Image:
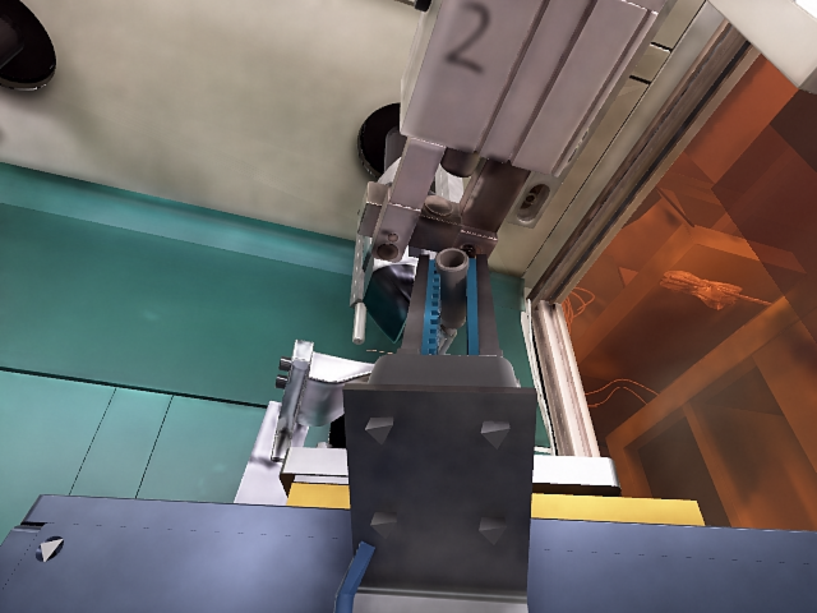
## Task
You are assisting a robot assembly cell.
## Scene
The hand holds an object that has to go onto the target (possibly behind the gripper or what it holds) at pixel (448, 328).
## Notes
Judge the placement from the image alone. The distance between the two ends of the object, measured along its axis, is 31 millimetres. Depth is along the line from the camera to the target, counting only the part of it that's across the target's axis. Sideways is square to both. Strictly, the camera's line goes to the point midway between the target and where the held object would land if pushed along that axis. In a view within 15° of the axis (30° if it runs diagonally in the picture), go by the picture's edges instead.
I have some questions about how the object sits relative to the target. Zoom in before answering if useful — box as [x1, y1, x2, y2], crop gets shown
[420, 240, 550, 370]
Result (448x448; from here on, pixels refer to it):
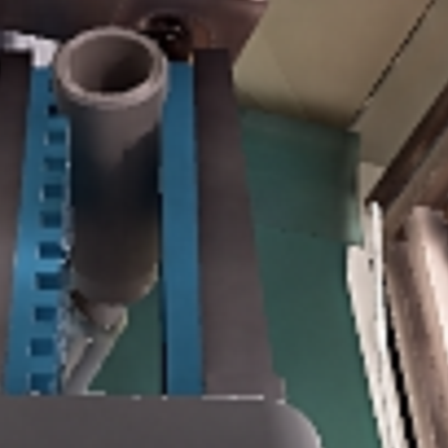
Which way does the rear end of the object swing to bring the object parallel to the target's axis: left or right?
Right
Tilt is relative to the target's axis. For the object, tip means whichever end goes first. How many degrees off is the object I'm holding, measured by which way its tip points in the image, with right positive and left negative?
20°
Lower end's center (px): (114, 272)
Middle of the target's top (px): (98, 303)
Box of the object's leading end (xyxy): [70, 240, 157, 306]
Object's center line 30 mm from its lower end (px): (109, 67)
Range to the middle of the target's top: 19.5 cm
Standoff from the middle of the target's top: 4.6 mm
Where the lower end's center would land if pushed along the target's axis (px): (99, 298)
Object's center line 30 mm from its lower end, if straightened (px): (225, 80)
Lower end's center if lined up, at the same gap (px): (113, 277)
